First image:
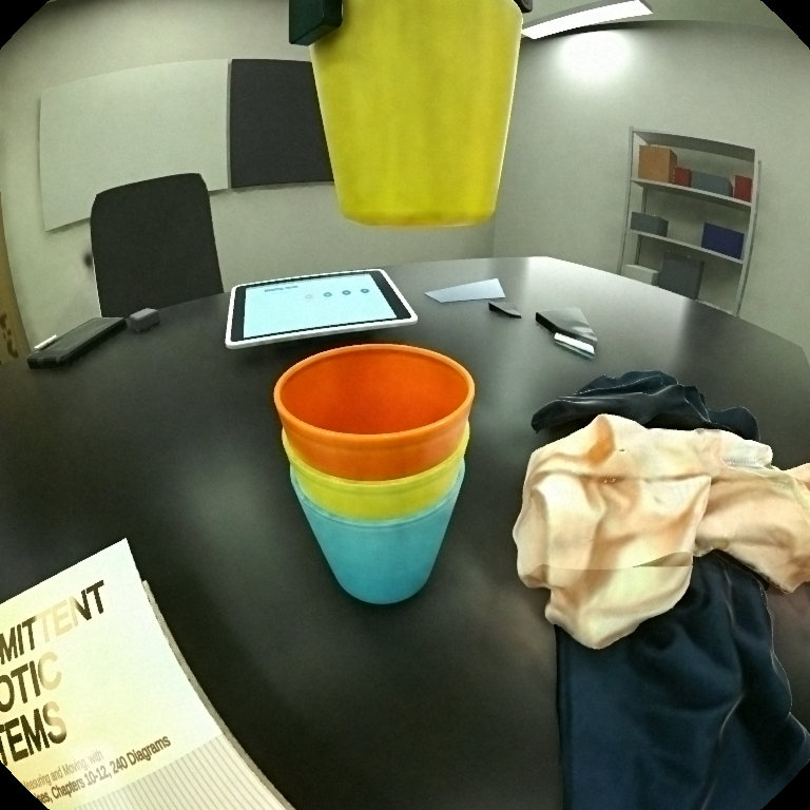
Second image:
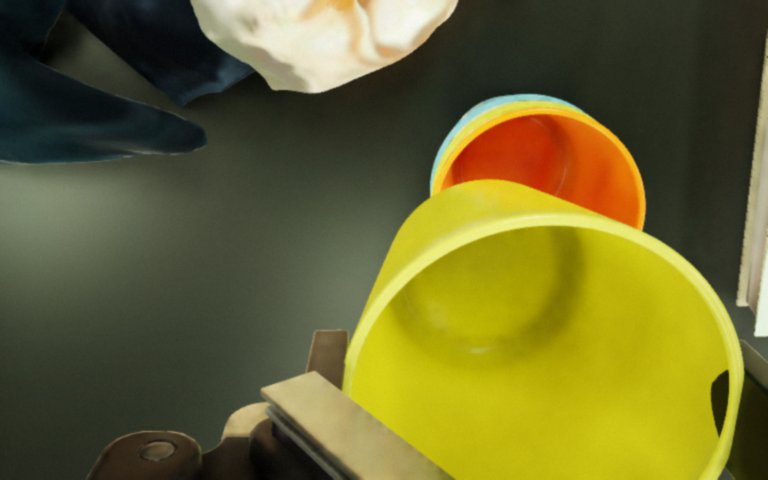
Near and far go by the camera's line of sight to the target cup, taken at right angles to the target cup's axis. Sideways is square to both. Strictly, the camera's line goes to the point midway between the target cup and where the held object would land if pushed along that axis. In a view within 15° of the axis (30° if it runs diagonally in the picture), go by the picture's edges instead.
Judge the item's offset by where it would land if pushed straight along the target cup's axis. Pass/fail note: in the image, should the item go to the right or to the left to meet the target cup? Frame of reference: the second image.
To the right

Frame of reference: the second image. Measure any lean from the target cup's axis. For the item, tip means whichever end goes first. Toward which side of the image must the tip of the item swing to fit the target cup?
Right

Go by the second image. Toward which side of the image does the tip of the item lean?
Left

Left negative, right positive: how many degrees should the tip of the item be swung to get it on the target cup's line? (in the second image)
4°
